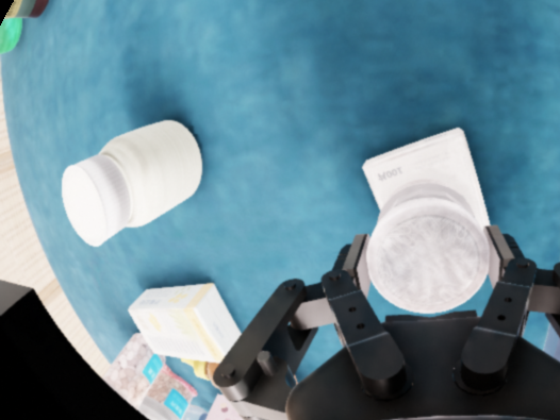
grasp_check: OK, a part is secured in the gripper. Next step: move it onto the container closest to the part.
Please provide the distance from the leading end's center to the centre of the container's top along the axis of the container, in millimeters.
25.5
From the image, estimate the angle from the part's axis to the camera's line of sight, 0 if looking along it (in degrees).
26.3
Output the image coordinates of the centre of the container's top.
(427,237)
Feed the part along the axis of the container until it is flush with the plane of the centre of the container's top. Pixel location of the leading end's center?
(425,233)
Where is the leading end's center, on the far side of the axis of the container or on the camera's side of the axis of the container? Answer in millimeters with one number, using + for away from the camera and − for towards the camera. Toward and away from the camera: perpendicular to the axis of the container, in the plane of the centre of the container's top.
-2.7
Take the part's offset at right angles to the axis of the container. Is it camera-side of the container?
Yes.
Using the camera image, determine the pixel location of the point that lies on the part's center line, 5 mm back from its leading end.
(428,259)
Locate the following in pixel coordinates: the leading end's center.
(428,255)
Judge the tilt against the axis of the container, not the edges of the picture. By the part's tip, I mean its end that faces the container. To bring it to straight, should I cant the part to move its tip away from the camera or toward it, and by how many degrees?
Tip toward the camera, 4.5°
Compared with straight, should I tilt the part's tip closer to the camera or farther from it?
Closer to the camera.
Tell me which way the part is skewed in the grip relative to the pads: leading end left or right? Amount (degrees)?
0.1 degrees left
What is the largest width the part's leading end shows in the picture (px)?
118
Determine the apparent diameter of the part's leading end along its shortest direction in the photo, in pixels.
106
